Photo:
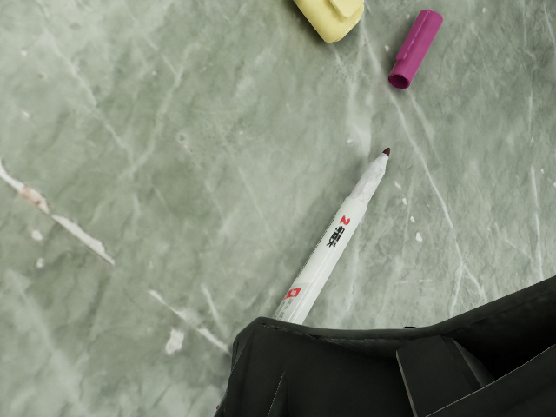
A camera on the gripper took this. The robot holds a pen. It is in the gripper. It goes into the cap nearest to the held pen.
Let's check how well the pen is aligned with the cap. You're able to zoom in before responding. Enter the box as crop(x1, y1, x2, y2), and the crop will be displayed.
crop(310, 60, 500, 250)
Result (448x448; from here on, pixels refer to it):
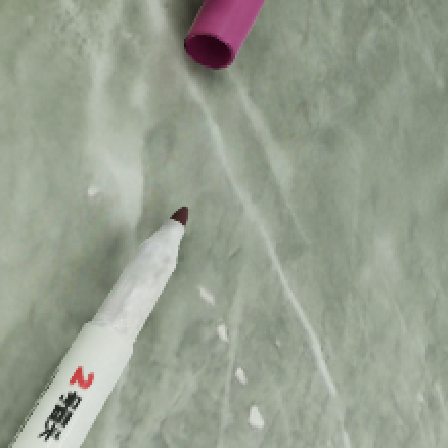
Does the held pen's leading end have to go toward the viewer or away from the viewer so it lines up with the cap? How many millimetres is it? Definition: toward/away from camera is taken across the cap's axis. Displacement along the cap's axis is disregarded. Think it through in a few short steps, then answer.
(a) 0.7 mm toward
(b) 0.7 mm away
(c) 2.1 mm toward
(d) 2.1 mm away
Leading end at (186, 207), cap at (208, 51)
Gap along the axis ≈ 32.8 mm
Pushed straight in, it lands at (251, 76)
Its miss has a component of 6.6 px away from the viewer
Scale that way ≈ 3.13 px/mm
Offset = 6.6 / 3.13 = 2.1 mm
Answer: c
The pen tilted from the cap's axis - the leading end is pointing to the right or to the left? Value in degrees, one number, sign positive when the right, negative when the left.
4
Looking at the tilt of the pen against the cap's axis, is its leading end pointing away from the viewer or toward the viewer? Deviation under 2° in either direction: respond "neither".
away
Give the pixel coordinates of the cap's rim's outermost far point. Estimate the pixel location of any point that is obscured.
(202, 64)
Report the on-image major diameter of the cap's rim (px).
46 px
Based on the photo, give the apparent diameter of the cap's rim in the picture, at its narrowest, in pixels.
29 px
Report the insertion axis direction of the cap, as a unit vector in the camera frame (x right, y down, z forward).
[0.47, -0.85, 0.22]
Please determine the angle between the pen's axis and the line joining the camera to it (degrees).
50°
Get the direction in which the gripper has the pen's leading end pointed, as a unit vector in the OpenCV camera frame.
[0.52, -0.75, 0.41]
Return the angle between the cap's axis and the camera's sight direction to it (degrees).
54°
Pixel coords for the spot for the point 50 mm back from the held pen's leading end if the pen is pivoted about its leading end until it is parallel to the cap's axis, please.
(75, 429)
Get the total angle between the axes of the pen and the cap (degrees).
13°
